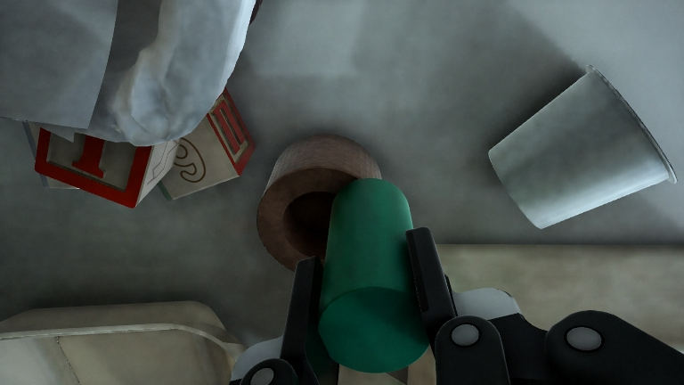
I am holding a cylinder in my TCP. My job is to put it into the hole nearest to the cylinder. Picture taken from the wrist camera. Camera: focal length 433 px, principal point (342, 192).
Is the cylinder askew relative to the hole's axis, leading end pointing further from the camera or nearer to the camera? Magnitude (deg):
0°
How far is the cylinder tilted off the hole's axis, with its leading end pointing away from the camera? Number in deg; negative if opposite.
0
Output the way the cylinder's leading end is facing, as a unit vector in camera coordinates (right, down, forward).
[0.03, -0.46, 0.89]
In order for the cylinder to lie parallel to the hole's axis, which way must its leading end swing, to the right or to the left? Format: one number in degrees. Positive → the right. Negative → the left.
0
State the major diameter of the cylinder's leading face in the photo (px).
78 px
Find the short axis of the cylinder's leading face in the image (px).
67 px
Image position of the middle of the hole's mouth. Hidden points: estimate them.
(321, 226)
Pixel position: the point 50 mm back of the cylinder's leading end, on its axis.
(375, 306)
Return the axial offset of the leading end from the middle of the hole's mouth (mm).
0.4 mm
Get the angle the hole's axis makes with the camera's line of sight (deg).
32°
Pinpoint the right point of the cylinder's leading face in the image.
(409, 213)
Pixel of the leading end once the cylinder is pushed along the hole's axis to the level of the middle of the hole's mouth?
(370, 211)
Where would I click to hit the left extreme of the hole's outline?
(281, 225)
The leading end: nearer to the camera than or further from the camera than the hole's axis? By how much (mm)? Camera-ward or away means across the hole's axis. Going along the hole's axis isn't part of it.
nearer, 7.0 mm
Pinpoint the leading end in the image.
(370, 212)
